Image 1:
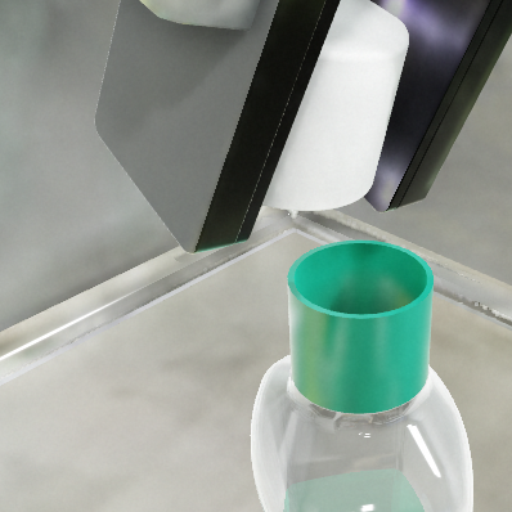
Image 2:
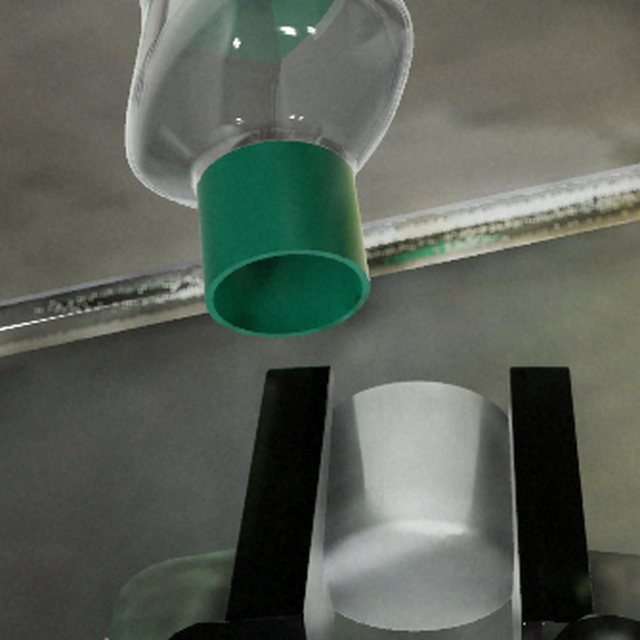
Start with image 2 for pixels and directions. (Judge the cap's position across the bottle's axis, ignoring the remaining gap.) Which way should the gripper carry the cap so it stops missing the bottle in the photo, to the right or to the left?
It should carry it to the left.
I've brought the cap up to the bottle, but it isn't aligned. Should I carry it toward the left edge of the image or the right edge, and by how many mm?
The left edge, 13 mm
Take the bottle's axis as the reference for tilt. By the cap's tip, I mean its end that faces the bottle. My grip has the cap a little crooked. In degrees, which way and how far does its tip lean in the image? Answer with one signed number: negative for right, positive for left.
-7°
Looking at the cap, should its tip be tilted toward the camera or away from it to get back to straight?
toward
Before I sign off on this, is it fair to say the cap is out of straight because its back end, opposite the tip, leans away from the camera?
No
